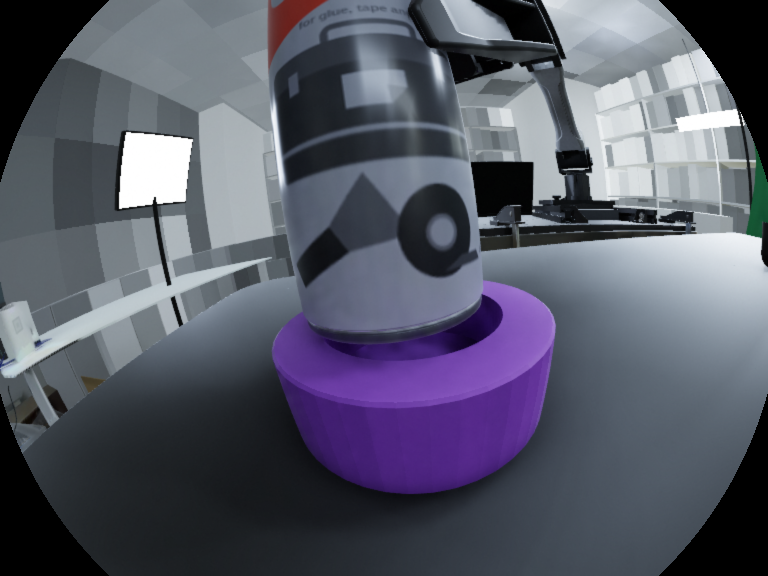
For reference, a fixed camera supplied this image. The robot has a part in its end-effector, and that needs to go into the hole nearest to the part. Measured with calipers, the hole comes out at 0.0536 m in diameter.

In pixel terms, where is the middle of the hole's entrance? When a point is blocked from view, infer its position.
(411, 313)
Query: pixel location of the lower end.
(394, 305)
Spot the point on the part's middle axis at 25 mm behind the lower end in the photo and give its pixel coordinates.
(381, 220)
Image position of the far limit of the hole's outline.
(406, 288)
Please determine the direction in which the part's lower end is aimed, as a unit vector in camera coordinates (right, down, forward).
[0.15, 0.96, 0.25]
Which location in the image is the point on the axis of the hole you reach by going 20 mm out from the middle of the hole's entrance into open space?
(403, 246)
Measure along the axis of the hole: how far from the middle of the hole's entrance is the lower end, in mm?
3 mm
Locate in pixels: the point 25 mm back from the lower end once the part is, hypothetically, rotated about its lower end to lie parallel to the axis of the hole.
(383, 220)
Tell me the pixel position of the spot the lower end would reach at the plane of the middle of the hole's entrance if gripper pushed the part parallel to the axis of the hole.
(395, 314)
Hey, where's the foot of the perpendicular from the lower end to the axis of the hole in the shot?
(410, 303)
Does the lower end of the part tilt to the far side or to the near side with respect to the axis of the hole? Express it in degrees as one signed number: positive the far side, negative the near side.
-1
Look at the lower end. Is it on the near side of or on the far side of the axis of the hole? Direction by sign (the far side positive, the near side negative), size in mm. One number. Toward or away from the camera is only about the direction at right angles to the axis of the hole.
1
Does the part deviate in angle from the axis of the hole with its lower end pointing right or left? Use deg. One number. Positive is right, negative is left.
1
